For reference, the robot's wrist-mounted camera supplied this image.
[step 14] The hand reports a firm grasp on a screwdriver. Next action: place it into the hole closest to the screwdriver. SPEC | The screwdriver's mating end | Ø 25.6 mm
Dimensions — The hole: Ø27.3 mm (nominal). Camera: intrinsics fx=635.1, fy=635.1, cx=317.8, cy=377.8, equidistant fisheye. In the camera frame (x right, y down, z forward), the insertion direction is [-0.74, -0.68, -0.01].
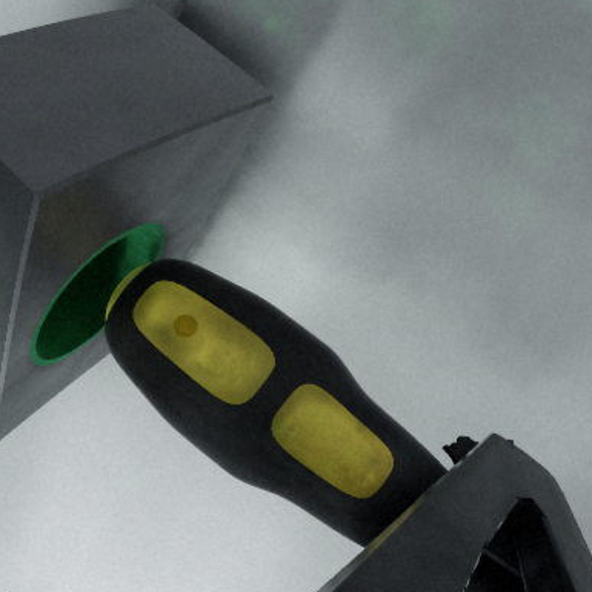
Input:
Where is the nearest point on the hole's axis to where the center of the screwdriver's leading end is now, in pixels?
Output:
[100, 296]
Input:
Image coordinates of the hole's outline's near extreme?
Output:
[75, 275]
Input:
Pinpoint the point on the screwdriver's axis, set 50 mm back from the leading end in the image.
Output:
[362, 473]
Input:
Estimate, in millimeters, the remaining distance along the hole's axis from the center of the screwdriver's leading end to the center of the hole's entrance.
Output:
0.2 mm
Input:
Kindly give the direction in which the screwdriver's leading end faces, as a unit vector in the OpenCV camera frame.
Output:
[-0.79, -0.61, 0.00]
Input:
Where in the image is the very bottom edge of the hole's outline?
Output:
[41, 360]
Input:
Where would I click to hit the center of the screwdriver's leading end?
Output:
[122, 286]
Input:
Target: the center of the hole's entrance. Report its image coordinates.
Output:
[99, 296]
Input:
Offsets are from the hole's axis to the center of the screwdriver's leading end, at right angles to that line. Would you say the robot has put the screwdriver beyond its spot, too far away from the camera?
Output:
Yes
